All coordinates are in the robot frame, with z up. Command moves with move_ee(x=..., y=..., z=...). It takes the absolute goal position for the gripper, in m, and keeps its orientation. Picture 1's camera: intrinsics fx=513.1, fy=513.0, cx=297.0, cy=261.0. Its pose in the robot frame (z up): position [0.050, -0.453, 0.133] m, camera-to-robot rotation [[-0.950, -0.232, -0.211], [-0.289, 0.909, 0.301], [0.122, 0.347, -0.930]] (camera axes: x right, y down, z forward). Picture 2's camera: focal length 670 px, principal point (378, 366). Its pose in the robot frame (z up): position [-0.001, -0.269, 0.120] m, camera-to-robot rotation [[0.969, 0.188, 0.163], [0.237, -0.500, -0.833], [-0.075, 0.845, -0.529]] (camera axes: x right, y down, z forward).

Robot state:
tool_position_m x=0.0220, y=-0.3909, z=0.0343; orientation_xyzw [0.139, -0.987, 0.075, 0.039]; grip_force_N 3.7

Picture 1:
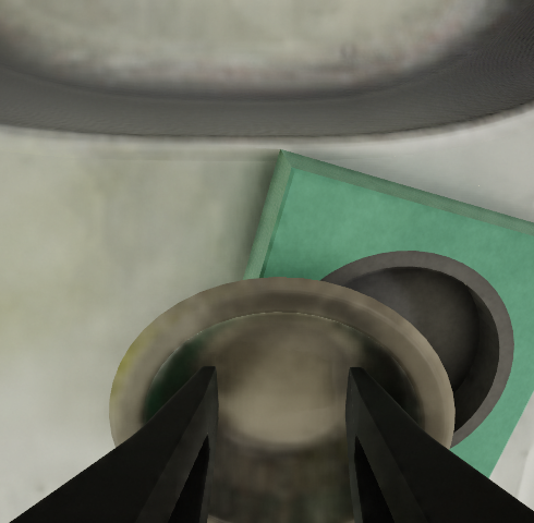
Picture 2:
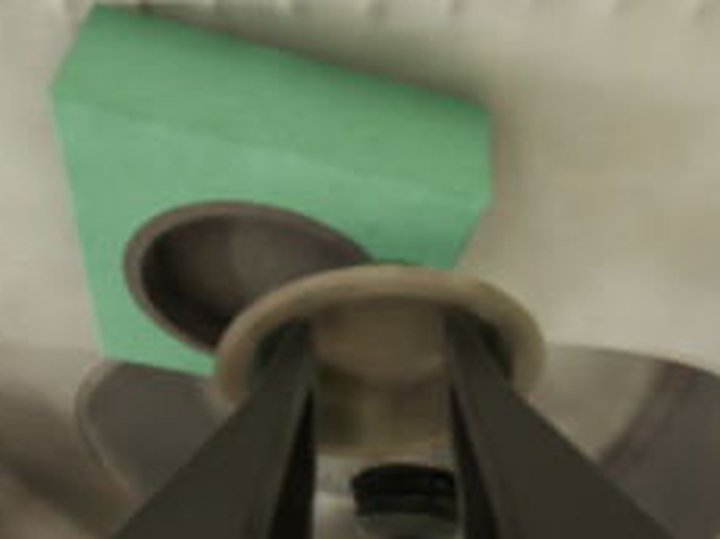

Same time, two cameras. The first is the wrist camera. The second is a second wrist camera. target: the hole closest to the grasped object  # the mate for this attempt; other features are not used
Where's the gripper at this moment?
x=0.0220, y=-0.3909, z=0.0343
